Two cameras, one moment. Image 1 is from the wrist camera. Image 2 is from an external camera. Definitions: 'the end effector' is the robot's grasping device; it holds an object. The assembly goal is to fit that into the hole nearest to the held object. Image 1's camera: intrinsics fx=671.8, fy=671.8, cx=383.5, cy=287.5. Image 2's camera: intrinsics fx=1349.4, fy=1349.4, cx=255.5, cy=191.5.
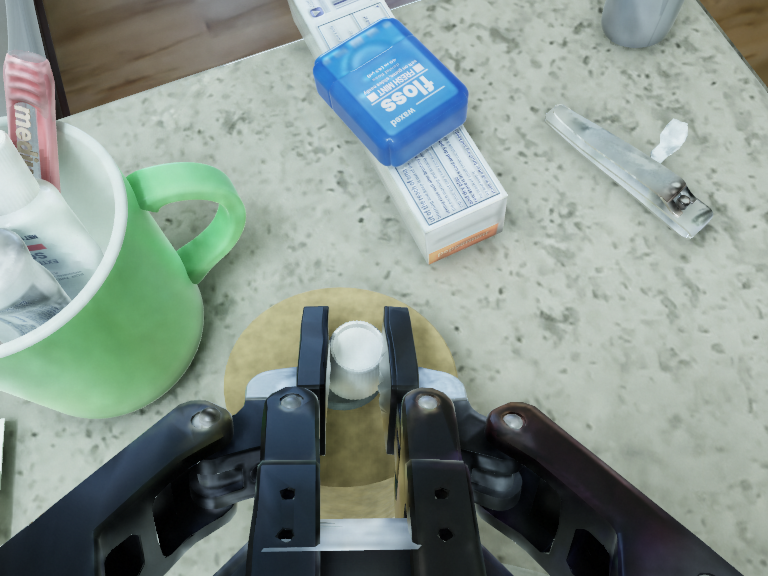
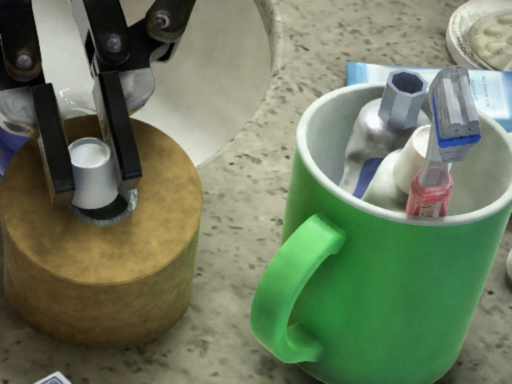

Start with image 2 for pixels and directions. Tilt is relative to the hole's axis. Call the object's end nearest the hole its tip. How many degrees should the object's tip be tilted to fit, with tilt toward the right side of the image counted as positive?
-3°
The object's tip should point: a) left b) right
a
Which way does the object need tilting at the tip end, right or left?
Left
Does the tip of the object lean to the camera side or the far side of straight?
It leans to the camera side, by 13°.
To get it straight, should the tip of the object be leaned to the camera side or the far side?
Lean it 13° to the far side.
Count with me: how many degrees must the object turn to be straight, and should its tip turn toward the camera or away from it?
13 degrees, away from the camera.
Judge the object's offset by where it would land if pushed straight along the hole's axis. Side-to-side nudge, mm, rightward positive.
3 mm
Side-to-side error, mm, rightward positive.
-3 mm
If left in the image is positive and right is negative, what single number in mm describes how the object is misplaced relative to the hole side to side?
+3 mm
